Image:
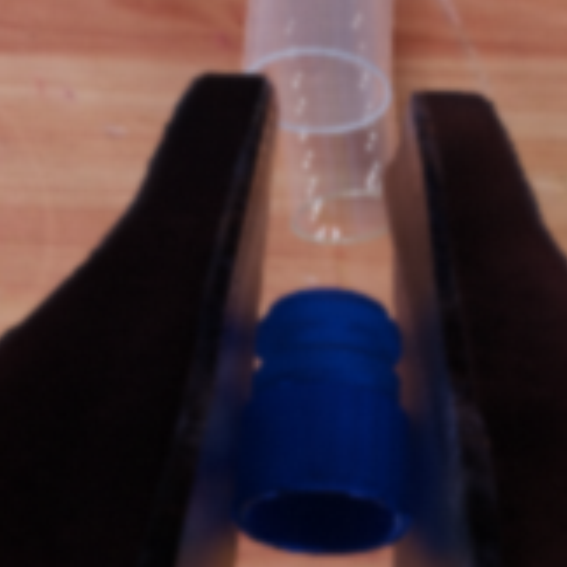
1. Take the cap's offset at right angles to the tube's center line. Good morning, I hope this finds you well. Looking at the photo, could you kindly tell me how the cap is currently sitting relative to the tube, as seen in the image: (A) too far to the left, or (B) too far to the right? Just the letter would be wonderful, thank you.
B

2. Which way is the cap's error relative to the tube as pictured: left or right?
Right
